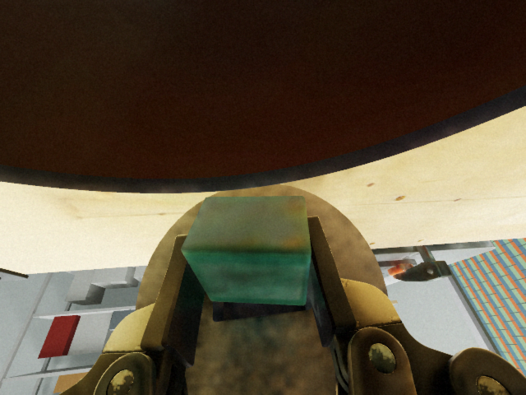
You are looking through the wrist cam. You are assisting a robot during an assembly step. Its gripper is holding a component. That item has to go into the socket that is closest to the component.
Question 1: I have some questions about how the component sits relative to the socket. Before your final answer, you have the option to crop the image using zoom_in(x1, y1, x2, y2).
zoom_in(140, 190, 320, 370)
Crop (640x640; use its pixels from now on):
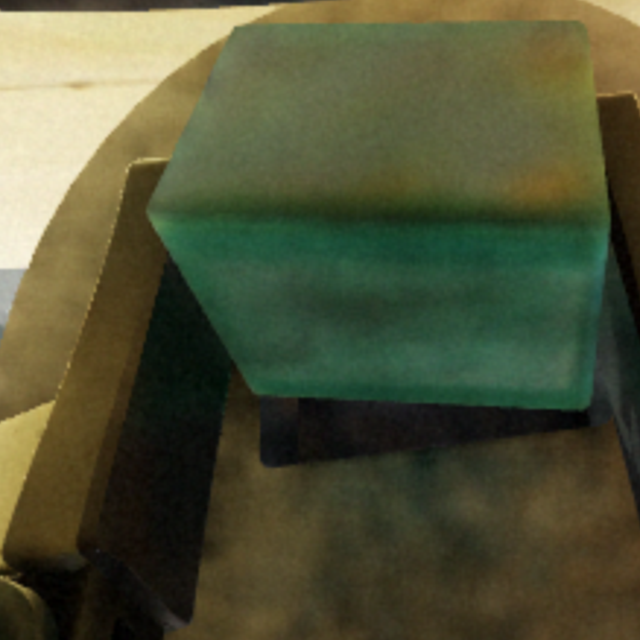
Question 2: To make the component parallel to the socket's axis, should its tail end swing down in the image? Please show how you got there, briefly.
Leading end at (426, 302)
30 mm back along its center line: (399, 150)
If it were straight, that would be at (406, 230)
The difference has a component of 84.4 px up in the image
At about 9.78 px/mm, that's 84.4 / 9.78 = 8.6 mm
Its tail end leans asin(8.6 / 30) = 17° that way, so its leading end points down in the image
So: Yes
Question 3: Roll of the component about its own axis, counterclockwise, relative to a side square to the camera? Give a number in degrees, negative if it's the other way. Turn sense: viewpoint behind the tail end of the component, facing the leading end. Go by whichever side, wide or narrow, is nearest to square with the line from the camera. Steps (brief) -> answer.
Across its leading end, its midline runs from (277, 297) to (582, 307)
Square to the camera, that would run from (272, 334) to (575, 271)
So it's rolled about 14° clockwise
So: -14
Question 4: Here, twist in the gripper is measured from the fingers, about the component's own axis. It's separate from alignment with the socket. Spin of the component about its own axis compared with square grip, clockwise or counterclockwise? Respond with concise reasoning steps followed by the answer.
Across its leading end, its midline runs from (277, 297) to (582, 307)
Square in the fingers, that would run from (273, 319) to (579, 285)
So it's rolled about 9° clockwise
So: Clockwise
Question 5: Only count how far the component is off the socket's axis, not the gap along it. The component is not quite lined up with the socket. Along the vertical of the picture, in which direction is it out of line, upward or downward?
Upward
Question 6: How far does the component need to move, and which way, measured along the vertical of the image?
0.9 mm toward the bottom
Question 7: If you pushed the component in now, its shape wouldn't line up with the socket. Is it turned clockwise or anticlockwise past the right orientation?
It's turned clockwise past it.
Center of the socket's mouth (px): (426, 317)
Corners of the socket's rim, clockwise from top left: (264, 228), (565, 190), (615, 423), (259, 470)
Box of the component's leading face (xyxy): [249, 215, 591, 416]
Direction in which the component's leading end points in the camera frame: [0.08, 0.76, 0.64]
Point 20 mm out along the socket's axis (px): (414, 280)
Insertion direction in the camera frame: [0.05, 0.55, 0.84]
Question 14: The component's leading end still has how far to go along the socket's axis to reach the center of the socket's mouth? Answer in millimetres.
Unclear from nearly end-on: roughly 3 to 14 mm. A side view would settle it.
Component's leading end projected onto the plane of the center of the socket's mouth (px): (428, 310)
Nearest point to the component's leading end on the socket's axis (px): (423, 310)
